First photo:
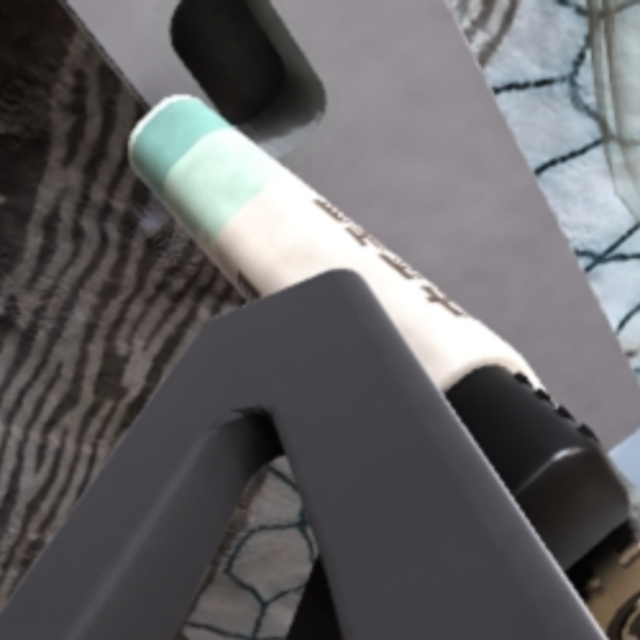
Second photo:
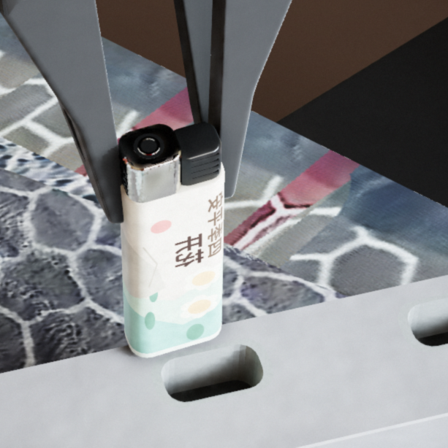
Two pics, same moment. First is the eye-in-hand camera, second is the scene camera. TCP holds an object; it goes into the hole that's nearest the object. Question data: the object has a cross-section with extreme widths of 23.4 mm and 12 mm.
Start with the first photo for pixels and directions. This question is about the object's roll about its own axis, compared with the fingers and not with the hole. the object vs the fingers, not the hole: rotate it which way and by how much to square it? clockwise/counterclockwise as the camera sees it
clockwise, 3°
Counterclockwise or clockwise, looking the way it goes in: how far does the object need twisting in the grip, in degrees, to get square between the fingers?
clockwise, 3 degrees
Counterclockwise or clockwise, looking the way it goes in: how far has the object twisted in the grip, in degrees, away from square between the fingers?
counterclockwise, 3 degrees
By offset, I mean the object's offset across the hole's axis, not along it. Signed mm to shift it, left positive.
-7.2 mm
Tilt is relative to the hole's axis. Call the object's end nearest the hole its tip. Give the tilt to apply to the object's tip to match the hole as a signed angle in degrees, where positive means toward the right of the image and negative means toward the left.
+4°
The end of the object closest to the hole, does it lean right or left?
It leans left.
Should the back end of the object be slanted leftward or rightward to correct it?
It should be slanted leftward.
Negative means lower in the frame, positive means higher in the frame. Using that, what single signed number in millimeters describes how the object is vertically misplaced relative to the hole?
-12.7 mm
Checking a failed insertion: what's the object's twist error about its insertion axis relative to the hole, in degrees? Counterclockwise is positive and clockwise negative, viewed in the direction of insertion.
3°
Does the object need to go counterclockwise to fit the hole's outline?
No
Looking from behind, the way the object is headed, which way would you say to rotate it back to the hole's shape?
Clockwise.
